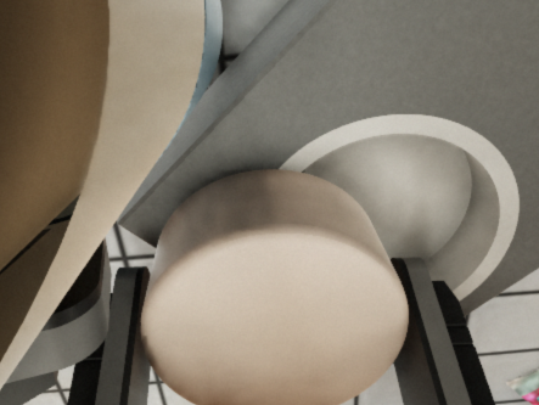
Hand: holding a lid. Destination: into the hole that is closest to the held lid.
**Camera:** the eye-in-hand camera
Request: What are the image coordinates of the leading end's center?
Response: (267, 264)

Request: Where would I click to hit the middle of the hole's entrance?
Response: (382, 237)

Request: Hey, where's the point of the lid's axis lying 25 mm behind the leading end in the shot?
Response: (275, 338)

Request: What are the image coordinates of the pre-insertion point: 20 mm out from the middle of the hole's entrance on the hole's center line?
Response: (408, 290)

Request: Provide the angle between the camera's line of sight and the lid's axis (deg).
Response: 43°

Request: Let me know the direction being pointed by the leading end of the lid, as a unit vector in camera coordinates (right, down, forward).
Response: [-0.03, -0.43, 0.90]

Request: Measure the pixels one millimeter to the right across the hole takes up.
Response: 3.5

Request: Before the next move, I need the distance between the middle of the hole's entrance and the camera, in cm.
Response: 13.1 cm

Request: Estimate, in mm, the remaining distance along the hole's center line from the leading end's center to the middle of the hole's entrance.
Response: 2.1 mm

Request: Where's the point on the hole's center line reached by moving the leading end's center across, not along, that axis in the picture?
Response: (384, 242)

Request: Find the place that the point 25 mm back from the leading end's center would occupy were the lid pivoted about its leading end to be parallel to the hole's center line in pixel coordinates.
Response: (275, 339)

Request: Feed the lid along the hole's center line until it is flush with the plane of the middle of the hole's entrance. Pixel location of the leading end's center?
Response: (266, 258)

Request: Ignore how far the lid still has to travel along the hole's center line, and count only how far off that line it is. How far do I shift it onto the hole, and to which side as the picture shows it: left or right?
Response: 33.7 mm to the right

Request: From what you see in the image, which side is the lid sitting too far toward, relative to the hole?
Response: The left
